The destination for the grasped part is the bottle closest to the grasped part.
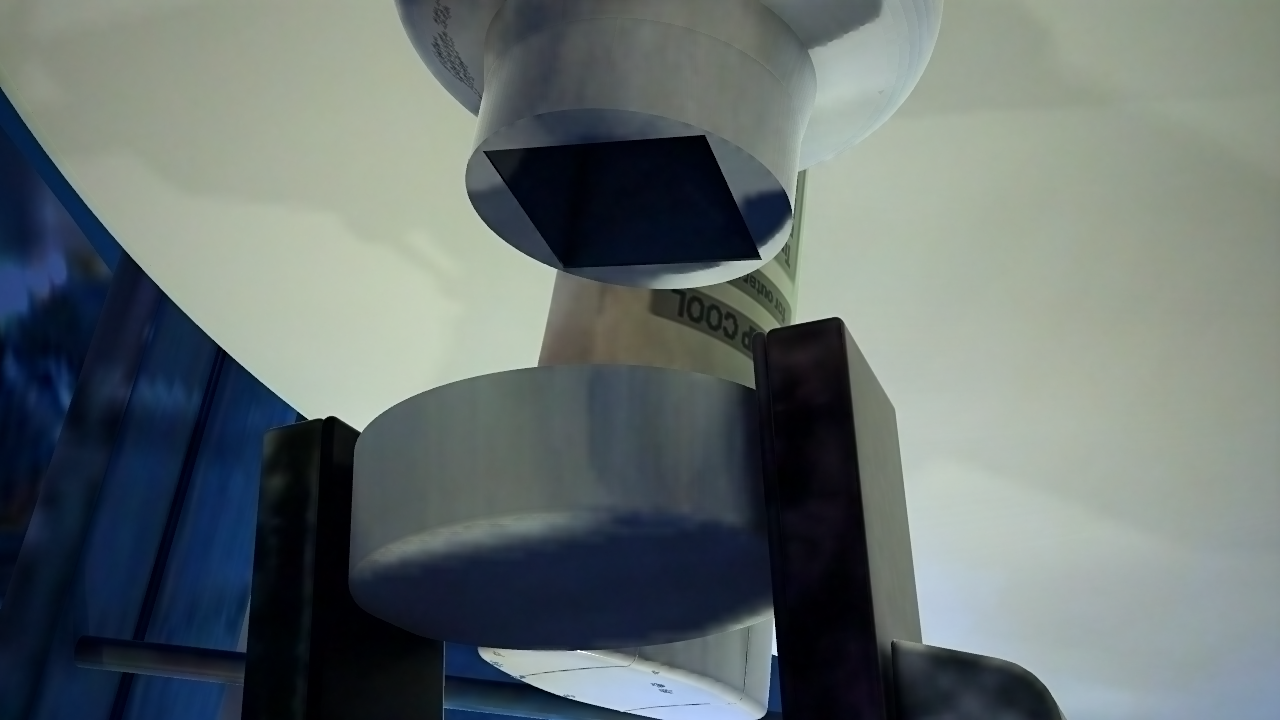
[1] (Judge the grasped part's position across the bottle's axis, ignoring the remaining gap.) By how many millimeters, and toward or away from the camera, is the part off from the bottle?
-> 1.7 mm away from the camera.
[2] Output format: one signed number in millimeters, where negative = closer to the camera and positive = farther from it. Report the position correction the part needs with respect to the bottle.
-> -1.7
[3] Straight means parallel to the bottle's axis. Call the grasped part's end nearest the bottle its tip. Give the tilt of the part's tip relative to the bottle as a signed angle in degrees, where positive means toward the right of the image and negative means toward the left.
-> -10°
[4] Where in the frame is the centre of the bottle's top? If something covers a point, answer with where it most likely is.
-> [627, 207]
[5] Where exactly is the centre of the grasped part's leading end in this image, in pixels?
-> [582, 459]
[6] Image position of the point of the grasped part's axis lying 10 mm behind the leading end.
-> [585, 569]
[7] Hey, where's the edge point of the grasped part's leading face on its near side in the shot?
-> [597, 363]
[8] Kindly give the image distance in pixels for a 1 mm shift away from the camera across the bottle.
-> 5.6
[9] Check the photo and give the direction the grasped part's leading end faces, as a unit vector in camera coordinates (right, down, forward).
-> [-0.04, -0.90, 0.43]
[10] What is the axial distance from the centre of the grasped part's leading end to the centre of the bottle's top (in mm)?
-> 25.1 mm
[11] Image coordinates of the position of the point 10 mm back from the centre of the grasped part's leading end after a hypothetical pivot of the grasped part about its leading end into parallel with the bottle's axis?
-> [564, 568]
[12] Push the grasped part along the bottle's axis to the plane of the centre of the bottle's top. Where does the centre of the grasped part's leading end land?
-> [622, 216]
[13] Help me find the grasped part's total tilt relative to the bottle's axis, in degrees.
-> 10°
